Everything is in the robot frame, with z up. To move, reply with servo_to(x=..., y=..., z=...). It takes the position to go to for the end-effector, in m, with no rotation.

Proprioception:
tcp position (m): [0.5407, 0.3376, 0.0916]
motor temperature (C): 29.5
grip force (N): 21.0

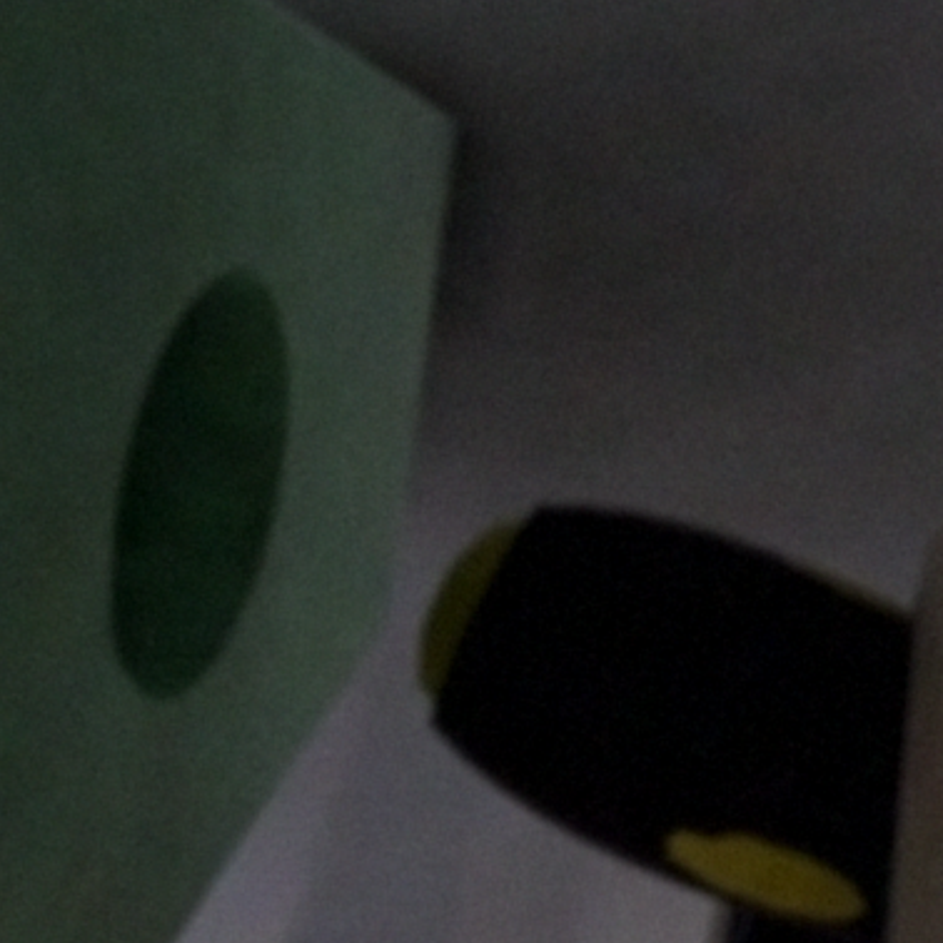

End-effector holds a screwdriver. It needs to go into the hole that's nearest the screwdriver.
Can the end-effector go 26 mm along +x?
servo_to(x=0.5667, y=0.3376, z=0.0916)
